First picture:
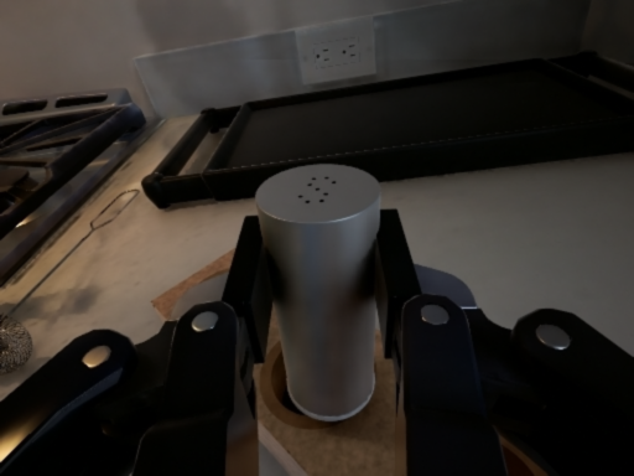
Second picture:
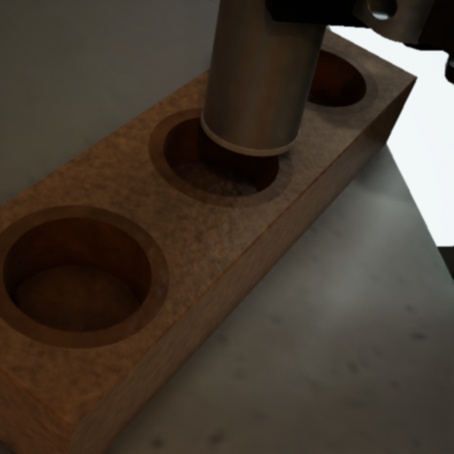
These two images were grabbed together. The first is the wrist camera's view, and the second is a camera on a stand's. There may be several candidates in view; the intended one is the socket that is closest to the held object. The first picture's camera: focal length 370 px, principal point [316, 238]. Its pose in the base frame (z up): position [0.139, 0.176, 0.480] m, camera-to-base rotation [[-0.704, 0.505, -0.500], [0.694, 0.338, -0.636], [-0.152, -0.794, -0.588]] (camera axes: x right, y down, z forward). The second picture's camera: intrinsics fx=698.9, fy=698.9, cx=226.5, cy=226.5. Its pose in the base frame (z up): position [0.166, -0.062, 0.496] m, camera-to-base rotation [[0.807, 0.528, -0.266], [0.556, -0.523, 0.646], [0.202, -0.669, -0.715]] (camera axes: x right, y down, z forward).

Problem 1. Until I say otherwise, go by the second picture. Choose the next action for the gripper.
Tilt the held object's top 4 deg to the right and 4 deg nearer to the camera, pivoting on its lower end. Shift the held object 6 mm to the left and 9 mm nearer to the camera. Then slide it straight in.
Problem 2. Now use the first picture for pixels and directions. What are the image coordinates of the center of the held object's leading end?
[330, 379]
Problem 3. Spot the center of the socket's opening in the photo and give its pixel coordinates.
[317, 369]
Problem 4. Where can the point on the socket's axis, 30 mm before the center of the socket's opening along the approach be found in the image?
[304, 321]
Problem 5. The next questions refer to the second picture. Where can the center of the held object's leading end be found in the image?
[249, 126]
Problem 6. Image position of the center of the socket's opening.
[221, 154]
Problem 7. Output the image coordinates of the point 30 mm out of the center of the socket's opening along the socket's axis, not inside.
[241, 79]
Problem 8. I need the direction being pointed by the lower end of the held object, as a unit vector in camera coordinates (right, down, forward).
[-0.15, 0.73, 0.66]
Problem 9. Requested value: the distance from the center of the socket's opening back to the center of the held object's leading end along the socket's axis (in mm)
7
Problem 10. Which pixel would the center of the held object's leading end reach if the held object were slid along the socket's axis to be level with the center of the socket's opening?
[245, 142]
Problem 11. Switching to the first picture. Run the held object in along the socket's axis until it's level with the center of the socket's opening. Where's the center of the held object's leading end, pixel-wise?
[333, 389]
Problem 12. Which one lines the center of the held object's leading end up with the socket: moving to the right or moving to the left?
Left
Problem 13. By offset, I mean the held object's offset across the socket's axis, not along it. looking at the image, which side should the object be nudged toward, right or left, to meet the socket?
left
